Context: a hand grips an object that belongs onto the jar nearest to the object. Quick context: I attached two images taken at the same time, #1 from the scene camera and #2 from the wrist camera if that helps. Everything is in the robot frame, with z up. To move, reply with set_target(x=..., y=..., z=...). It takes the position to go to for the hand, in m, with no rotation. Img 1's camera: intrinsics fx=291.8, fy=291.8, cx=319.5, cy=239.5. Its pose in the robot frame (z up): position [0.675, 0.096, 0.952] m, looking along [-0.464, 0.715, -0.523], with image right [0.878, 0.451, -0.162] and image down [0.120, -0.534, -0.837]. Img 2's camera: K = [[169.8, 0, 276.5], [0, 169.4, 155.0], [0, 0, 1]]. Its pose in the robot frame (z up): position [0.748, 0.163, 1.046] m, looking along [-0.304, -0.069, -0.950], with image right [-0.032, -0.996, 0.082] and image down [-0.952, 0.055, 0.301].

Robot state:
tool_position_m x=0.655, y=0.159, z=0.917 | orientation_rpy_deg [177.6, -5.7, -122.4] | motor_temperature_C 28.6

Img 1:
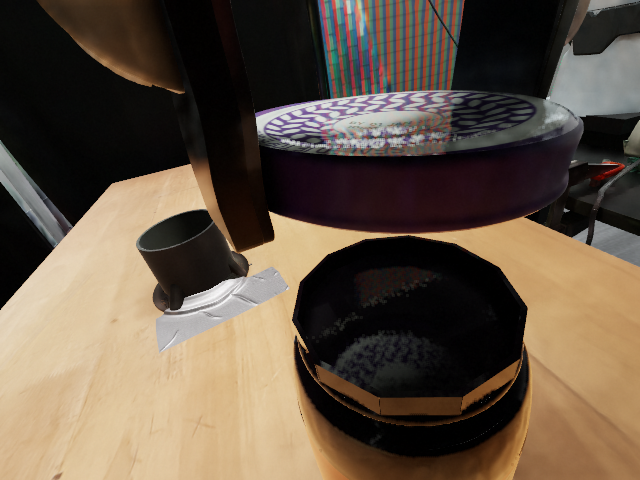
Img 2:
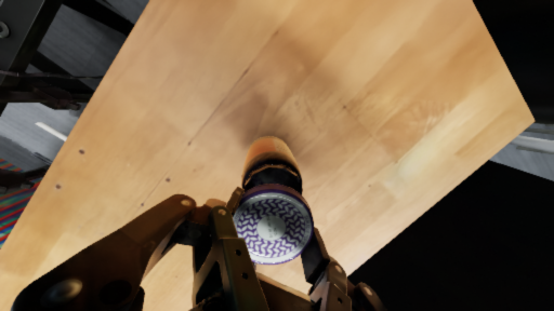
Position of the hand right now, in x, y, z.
x=0.655, y=0.159, z=0.917
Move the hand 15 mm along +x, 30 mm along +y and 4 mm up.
set_target(x=0.670, y=0.189, z=0.921)
